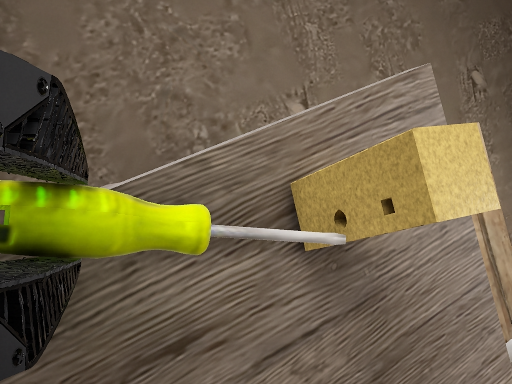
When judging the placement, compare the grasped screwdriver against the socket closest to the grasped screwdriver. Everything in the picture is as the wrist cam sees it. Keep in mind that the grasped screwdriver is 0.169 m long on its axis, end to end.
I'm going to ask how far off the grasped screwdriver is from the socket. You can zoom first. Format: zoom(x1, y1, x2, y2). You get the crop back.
zoom(280, 200, 380, 300)
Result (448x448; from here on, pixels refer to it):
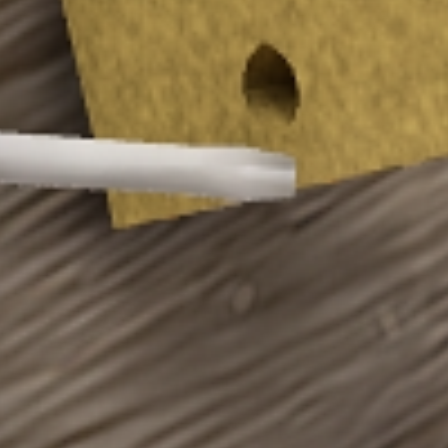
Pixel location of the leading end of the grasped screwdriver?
(292, 177)
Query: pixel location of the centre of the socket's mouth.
(270, 89)
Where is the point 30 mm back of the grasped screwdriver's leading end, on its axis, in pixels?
(60, 161)
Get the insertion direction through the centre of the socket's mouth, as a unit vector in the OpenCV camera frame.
[0.86, -0.12, 0.49]
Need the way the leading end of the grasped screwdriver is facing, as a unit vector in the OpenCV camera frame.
[0.87, 0.10, 0.48]
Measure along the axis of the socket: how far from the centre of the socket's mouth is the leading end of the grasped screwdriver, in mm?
0.5 mm
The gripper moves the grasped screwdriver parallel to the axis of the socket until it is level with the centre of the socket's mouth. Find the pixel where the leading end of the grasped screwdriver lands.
(296, 176)
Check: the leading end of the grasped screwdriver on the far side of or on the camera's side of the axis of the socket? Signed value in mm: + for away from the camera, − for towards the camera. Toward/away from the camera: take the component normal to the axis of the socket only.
-1.1
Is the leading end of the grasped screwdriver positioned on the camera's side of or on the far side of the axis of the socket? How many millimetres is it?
Camera's side, 1.1 mm
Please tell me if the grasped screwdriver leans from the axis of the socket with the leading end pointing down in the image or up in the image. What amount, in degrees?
Down, 12.5°
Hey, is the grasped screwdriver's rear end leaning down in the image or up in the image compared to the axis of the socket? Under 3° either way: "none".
Up
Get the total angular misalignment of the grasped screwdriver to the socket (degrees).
12.6°
